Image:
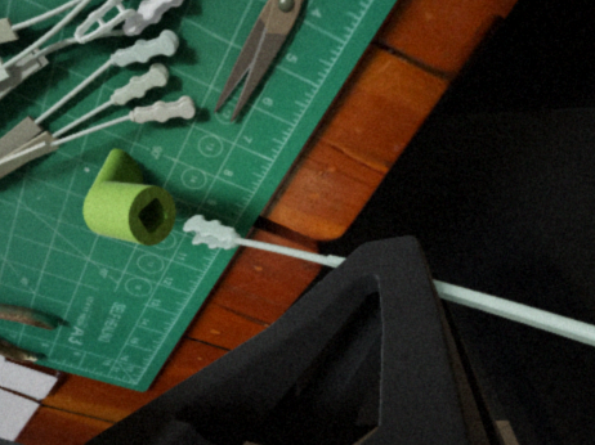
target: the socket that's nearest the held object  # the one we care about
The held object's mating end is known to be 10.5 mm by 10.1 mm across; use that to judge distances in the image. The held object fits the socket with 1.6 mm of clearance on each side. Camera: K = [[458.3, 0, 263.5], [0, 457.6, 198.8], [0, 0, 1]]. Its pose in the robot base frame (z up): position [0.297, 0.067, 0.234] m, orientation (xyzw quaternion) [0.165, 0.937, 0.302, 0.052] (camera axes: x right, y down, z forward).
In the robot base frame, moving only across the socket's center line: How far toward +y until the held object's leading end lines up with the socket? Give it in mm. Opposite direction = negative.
-1.7

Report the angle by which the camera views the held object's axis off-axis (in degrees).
34 degrees

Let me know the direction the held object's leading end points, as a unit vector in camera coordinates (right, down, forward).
[-0.65, -0.13, 0.75]

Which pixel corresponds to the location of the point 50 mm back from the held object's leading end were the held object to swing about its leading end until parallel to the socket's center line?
(286, 245)

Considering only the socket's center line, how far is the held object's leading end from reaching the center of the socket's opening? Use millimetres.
27.6 mm

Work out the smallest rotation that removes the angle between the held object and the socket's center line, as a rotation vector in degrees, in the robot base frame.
[-3, -11, -5]

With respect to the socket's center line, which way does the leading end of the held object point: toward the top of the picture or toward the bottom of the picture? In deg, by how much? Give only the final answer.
Up, 4 degrees

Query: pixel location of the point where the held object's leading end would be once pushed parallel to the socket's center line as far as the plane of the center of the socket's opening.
(152, 221)

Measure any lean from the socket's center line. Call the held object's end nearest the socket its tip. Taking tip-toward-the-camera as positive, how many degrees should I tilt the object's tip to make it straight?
11 degrees

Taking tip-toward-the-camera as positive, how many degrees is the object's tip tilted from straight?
-11 degrees

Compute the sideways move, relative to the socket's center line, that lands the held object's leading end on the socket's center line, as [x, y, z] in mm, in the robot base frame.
[-1.0, -1.7, -1.6]

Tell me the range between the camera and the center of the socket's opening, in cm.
22.4 cm

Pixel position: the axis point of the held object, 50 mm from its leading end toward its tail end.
(267, 252)

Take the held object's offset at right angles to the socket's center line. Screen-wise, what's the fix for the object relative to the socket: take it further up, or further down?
Take it further up on the screen.

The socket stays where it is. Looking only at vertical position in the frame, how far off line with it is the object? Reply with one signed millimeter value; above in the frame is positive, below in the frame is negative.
-2.5 mm

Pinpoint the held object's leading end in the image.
(192, 228)

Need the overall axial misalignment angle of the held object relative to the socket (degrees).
12 degrees
